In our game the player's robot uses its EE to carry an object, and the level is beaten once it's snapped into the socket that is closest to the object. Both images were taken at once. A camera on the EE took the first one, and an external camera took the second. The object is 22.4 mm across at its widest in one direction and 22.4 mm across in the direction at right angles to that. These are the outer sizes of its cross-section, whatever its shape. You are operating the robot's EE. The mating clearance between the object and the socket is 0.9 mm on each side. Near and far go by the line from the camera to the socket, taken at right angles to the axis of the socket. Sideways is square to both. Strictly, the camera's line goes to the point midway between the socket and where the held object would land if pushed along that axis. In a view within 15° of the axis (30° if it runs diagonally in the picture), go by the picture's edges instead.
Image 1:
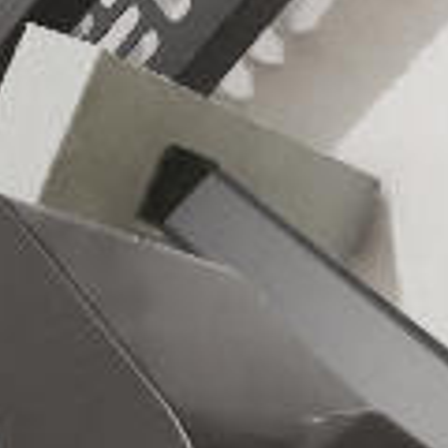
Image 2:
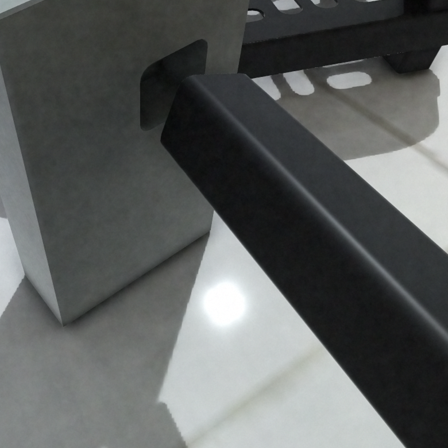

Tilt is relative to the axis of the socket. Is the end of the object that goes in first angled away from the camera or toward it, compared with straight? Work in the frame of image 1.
away

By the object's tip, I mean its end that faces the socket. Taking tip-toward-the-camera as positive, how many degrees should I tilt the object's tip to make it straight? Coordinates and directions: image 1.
2 degrees

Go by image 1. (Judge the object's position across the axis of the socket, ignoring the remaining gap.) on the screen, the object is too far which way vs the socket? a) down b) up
a

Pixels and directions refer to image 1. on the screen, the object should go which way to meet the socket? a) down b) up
b

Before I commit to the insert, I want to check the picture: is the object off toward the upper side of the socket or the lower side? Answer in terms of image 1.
It's off toward the lower side in the picture.

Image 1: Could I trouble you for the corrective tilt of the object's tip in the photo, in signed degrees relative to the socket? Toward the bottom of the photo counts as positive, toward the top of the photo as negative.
+11°

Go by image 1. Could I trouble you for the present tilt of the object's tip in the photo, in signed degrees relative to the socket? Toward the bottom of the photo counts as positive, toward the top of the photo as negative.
-11°

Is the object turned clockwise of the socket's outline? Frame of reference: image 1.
Yes.

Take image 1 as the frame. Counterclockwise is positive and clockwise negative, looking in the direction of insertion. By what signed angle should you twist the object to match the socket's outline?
+19°

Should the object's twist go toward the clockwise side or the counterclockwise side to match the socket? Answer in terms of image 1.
counterclockwise

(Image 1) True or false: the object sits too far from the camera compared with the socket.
False
